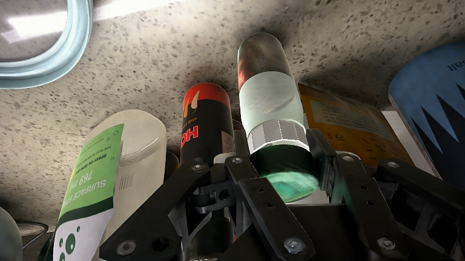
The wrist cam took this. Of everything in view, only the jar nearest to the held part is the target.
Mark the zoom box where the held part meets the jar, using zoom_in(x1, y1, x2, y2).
zoom_in(240, 110, 350, 220)
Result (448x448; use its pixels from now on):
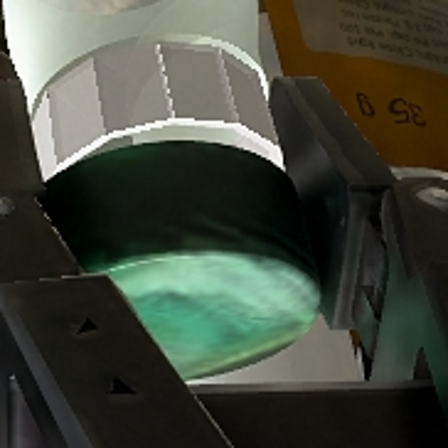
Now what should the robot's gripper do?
Move the held part 1.8 mm right and 2.6 mm closer to the camera. Then guide it straight on.
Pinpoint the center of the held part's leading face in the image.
(156, 219)
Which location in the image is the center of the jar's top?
(163, 191)
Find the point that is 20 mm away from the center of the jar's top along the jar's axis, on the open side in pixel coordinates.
(188, 314)
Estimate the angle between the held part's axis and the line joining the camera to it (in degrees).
59 deg
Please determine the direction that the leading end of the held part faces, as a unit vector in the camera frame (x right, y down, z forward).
[-0.03, -0.78, 0.62]
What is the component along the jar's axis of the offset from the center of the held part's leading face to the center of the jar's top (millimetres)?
2.8 mm
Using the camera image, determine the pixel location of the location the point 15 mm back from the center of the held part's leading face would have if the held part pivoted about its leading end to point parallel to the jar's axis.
(173, 311)
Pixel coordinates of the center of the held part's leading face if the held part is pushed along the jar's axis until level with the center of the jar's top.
(153, 203)
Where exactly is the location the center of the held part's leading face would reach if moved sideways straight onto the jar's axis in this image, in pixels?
(166, 208)
